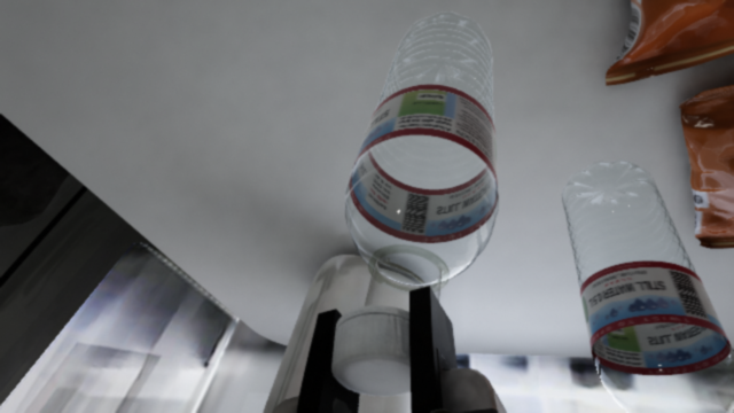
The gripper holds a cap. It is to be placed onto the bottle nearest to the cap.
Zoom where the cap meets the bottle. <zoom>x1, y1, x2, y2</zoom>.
<zoom>310, 200, 510, 400</zoom>
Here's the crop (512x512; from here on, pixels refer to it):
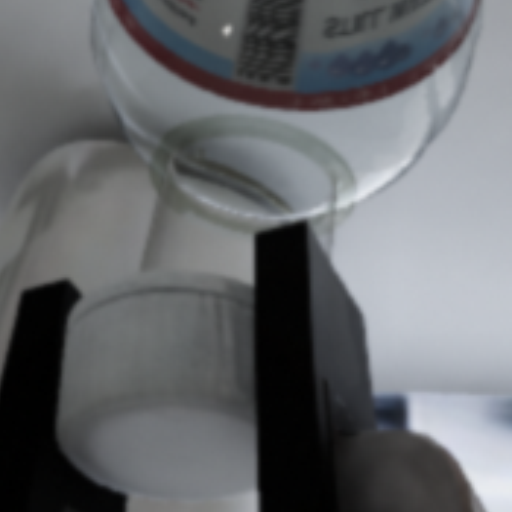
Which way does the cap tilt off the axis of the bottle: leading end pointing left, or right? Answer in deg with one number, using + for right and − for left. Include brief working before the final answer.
Leading end at (180, 336)
10 mm back along its center line: (177, 413)
If it were straight, that would be at (164, 415)
The difference has a component of 12.6 px right
At about 8.57 px/mm, that's 12.6 / 8.57 = 1.5 mm
Its rear end leans asin(1.5 / 10) = 9° that way, so its leading end points left
So: -9
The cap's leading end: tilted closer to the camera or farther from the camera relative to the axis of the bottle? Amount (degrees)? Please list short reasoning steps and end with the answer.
Leading end at (180, 336)
10 mm back along its center line: (177, 413)
If it were straight, that would be at (164, 415)
The difference has a component of 3.2 px closer to the camera
At about 3.31 px/mm, that's 3.2 / 3.31 = 1.0 mm
Its rear end leans asin(1.0 / 10) = 6° that way, so its leading end points farther from the camera
So: 6° farther
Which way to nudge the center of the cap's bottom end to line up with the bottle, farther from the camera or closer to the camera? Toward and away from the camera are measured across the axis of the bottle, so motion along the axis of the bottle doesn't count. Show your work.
Leading end at (180, 336), bottle at (250, 188)
Gap along the axis ≈ 25.0 mm
Pushed straight on, it lands at (213, 172)
Its miss has a component of 8.4 px closer to the camera
Scale that way ≈ 3.99 px/mm
Offset = 8.4 / 3.99 = 2.1 mm
So: Farther
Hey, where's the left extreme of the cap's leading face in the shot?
(66, 326)
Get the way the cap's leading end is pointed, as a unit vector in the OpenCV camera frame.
[0.06, -0.66, 0.75]
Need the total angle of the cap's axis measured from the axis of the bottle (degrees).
10
